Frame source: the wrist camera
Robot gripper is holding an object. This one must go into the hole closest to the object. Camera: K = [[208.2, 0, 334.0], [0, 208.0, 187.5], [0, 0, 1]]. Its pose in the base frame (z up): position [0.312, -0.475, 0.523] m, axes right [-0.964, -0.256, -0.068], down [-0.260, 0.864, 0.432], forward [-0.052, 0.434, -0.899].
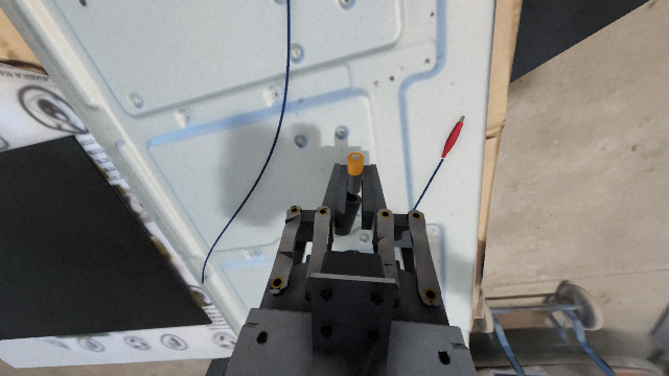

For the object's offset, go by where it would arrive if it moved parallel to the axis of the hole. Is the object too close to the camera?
No.
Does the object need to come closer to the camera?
Yes.
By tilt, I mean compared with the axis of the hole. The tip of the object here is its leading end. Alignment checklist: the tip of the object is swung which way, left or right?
right
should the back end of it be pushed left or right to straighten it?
right
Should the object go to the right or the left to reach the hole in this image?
The left
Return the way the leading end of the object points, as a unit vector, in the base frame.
[-0.24, 0.81, -0.53]
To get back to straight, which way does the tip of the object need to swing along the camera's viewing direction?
Toward the camera
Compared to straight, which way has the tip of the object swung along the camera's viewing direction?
Away from the camera
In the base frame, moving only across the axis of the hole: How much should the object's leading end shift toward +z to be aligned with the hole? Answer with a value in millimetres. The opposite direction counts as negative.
10.3
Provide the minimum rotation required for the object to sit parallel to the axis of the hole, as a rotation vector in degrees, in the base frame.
[32, 0, -15]
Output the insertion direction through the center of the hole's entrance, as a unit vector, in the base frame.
[0.00, 1.00, 0.00]
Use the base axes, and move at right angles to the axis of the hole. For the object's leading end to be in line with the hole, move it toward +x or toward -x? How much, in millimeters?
+x, 4.1 mm
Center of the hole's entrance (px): [349, 196]
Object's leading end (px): [354, 189]
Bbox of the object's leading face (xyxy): [347, 183, 361, 194]
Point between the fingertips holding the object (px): [354, 175]
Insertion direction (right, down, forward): [-0.26, 0.86, 0.43]
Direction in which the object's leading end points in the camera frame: [0.06, 0.54, 0.84]
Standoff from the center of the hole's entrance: 4.6 mm
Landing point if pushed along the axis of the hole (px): [352, 192]
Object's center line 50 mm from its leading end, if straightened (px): [370, 142]
